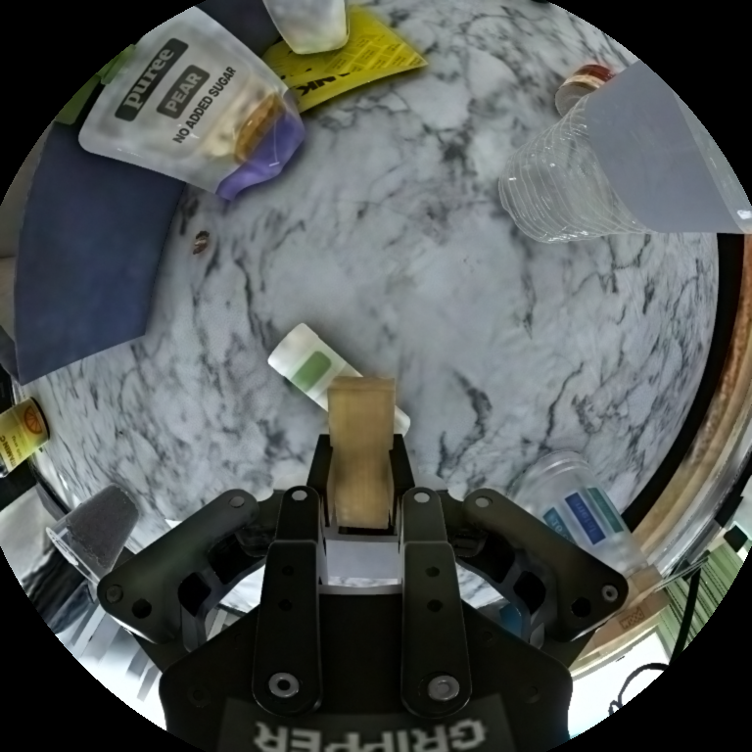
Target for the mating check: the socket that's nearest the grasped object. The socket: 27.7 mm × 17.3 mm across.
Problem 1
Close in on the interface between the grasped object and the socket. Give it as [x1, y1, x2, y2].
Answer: [260, 360, 470, 570]
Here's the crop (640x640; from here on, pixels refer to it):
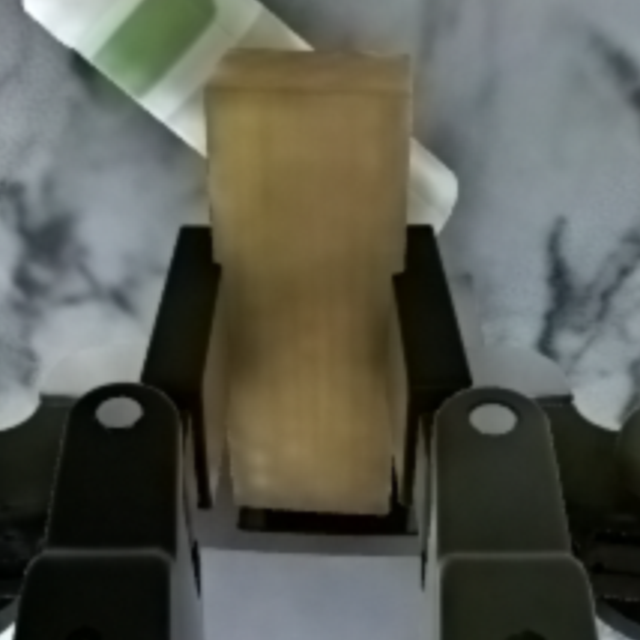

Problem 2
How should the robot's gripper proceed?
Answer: Shift the grasped object 3.1 mm right. Then push it straight in.

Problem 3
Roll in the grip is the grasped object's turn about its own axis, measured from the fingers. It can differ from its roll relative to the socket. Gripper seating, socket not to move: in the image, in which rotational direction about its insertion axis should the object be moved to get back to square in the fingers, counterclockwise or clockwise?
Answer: Counterclockwise

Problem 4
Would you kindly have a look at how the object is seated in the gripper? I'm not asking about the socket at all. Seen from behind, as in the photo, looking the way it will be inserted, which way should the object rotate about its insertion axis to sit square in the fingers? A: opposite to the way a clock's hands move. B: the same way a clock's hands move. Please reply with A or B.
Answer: A

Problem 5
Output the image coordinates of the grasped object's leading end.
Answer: [314, 481]

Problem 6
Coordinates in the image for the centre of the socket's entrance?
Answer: [333, 492]

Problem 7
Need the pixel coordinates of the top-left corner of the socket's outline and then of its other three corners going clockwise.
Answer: [257, 454], [413, 458], [416, 531], [246, 526]

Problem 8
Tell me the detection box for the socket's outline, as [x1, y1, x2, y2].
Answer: [246, 454, 416, 531]

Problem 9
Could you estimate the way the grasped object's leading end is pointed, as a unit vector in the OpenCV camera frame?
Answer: [-0.02, 0.94, 0.33]

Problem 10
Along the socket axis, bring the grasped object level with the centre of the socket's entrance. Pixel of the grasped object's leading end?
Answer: [315, 492]

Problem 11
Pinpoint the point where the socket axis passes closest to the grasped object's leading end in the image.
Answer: [333, 481]

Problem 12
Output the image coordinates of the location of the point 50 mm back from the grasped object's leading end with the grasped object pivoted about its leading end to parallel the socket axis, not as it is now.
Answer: [308, 234]

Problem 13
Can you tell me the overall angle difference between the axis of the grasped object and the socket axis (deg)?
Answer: 1°
